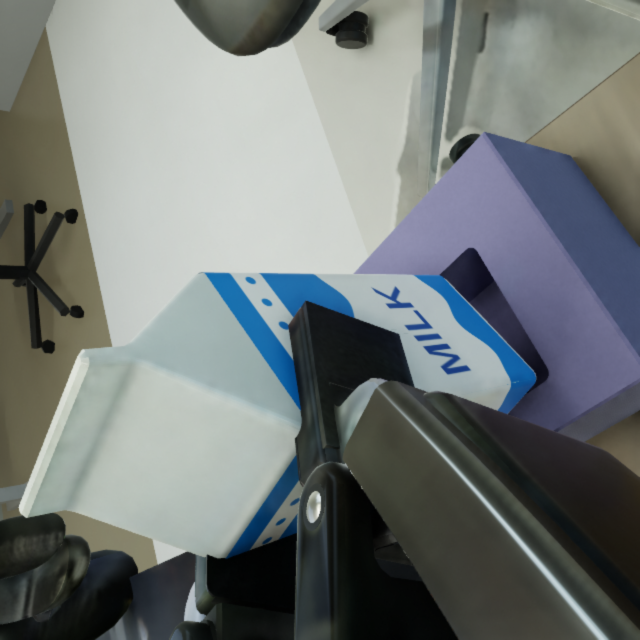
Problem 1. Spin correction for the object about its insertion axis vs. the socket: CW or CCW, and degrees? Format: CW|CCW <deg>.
CW 13

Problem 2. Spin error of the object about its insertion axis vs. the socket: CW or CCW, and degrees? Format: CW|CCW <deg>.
CCW 13

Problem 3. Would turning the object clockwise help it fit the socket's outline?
Yes.

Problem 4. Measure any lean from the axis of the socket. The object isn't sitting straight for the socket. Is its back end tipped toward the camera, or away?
Toward

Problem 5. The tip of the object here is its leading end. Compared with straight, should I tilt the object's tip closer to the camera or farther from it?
Closer to the camera.

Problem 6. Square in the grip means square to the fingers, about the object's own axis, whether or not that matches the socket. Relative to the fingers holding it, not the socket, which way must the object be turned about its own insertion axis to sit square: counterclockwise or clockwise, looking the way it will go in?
Clockwise

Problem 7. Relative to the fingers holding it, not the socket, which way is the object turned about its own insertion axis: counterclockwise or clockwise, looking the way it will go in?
Counterclockwise

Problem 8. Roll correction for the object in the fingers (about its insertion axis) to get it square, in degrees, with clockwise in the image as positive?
4°

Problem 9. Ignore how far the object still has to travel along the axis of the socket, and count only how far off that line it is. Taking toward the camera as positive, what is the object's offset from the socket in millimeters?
1 mm

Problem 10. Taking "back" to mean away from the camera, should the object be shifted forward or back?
back

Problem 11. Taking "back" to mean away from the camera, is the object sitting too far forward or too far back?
too far forward

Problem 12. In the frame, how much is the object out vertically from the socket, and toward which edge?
6 mm, toward the bottom edge
